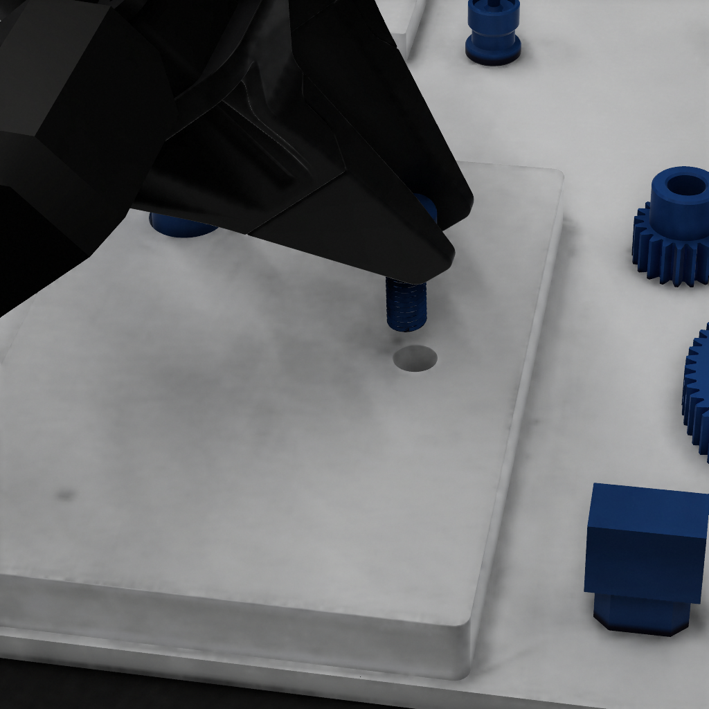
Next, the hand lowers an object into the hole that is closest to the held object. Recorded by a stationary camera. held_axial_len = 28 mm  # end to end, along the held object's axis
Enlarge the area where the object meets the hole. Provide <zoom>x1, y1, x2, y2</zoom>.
<zoom>320, 270, 460, 410</zoom>
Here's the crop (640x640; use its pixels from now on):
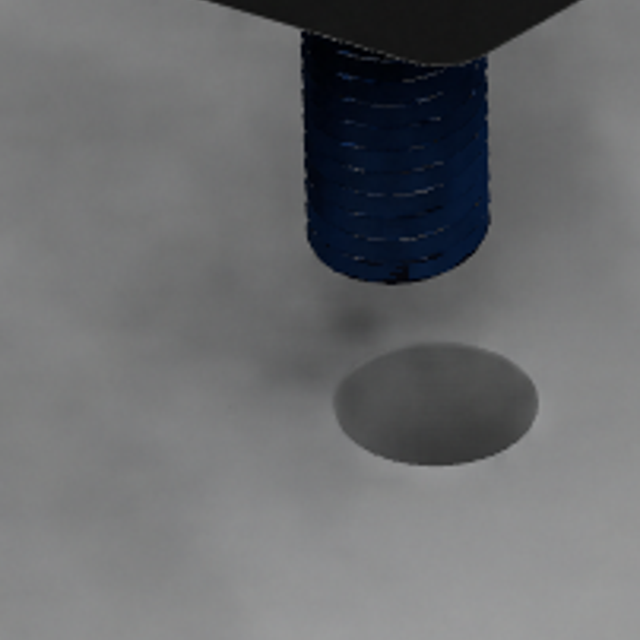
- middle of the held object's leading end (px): [398, 229]
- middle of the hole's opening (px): [435, 401]
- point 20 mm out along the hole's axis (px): [432, 34]
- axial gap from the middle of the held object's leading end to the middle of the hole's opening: 0.7 cm
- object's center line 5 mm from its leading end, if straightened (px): [397, 138]
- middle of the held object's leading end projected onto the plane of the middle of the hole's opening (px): [399, 354]
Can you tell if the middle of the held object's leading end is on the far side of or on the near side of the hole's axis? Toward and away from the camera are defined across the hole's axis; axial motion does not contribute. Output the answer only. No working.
far side
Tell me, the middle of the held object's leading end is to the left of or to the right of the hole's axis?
left
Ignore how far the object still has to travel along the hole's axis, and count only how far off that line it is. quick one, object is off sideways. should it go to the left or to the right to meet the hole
to the right
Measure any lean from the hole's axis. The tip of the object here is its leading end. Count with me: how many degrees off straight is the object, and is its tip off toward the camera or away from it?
4 degrees, away from the camera.
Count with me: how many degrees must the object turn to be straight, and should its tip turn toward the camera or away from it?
4 degrees, toward the camera.
